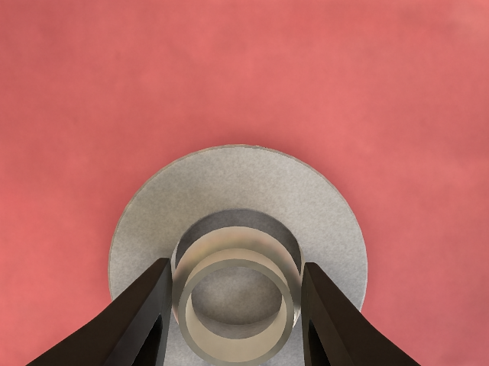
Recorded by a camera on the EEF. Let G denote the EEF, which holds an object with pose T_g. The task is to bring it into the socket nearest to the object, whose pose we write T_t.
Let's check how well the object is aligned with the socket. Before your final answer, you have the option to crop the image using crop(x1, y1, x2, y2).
crop(110, 96, 380, 366)
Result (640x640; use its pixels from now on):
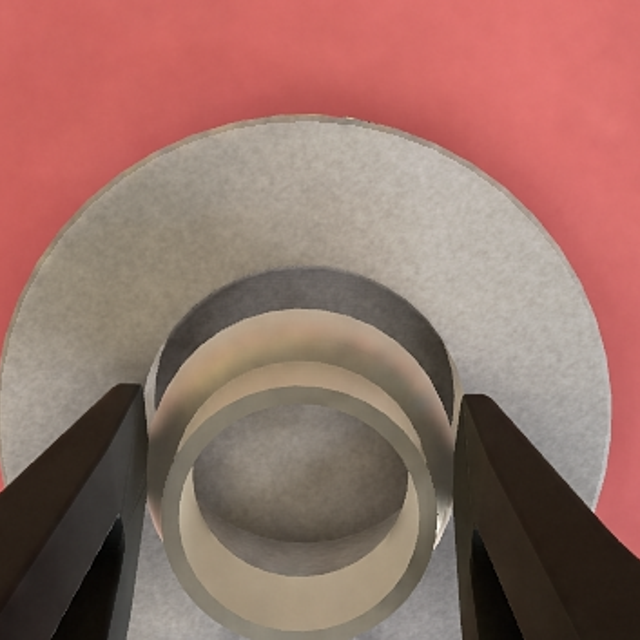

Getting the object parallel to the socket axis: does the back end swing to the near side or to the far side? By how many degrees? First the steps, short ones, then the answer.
If it were straight, the object would be seen about 21° from end-on
It's seen about 22° from end-on
Its back end leans 22 - 21 = 1° to the far side, so its leading end points to the near side
Final answer: Near side, 1°

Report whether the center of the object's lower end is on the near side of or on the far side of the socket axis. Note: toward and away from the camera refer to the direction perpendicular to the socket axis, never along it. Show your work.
Leading end at (301, 454), socket at (303, 425)
Gap along the axis ≈ 4.7 mm
Pushed straight in, it lands at (301, 441)
Its miss has a component of 15.9 px to the far side
Scale that way ≈ 7.32 px/mm
Offset = 15.9 / 7.32 = 2.2 mm
Final answer: Far side

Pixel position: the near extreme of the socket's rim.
(308, 264)

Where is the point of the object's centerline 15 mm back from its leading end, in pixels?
(299, 507)

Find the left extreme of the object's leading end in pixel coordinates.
(151, 450)

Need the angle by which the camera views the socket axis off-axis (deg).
19°

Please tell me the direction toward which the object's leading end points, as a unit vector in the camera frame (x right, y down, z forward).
[-0.01, -0.13, 0.99]

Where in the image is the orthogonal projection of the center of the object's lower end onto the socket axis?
(303, 437)
